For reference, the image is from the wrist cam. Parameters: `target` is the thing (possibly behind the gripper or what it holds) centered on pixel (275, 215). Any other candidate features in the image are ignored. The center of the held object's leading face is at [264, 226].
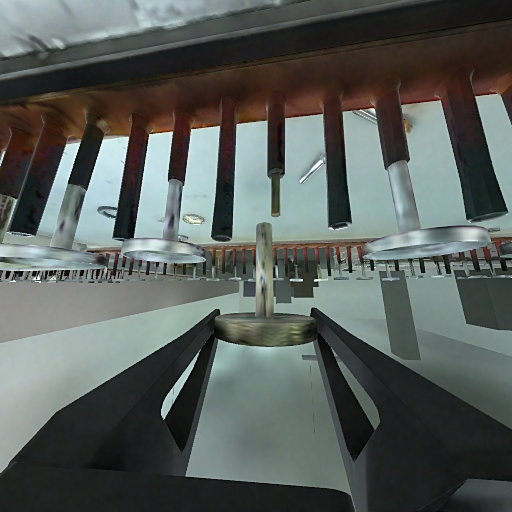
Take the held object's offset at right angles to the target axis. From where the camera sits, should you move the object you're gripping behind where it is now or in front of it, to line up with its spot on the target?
Behind
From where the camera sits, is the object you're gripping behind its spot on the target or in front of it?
In front
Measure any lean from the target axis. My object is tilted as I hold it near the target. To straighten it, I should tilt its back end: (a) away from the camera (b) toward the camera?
a
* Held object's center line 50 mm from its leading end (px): [264, 291]
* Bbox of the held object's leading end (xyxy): [256, 222, 272, 229]
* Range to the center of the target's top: 13.7 cm
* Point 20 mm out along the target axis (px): [276, 238]
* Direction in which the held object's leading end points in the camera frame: [0.01, -0.96, 0.27]
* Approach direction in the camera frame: [0.00, -0.98, 0.19]
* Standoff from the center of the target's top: 13 mm
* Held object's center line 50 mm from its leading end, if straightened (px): [265, 291]
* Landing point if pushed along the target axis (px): [264, 210]
